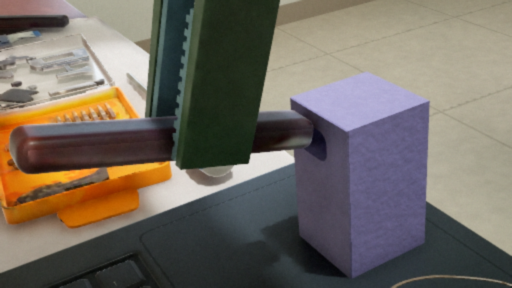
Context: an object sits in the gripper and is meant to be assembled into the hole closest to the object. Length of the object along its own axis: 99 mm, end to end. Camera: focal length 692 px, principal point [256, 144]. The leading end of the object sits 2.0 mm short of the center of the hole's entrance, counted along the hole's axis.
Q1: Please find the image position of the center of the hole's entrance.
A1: [312, 141]
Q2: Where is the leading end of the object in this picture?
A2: [304, 128]
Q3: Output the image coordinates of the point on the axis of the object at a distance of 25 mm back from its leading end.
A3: [242, 132]
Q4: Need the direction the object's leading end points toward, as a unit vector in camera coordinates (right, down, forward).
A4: [0.85, -0.07, 0.52]
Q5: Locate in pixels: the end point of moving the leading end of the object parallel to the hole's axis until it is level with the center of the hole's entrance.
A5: [309, 126]
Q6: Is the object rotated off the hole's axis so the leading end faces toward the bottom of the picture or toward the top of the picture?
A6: down
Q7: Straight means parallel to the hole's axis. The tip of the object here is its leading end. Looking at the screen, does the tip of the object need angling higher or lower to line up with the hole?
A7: Higher
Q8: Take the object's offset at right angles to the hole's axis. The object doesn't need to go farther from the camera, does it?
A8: Yes, it does.
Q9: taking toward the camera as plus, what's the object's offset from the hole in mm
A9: +1 mm
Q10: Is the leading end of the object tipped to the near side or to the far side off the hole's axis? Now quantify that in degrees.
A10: far side, 8.2°
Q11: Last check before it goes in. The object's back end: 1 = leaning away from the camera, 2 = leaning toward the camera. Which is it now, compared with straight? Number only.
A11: 2
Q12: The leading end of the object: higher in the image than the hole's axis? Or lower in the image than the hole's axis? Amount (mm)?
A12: higher, 5 mm
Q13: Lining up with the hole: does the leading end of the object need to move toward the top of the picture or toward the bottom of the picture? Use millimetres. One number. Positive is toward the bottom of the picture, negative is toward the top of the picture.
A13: 5
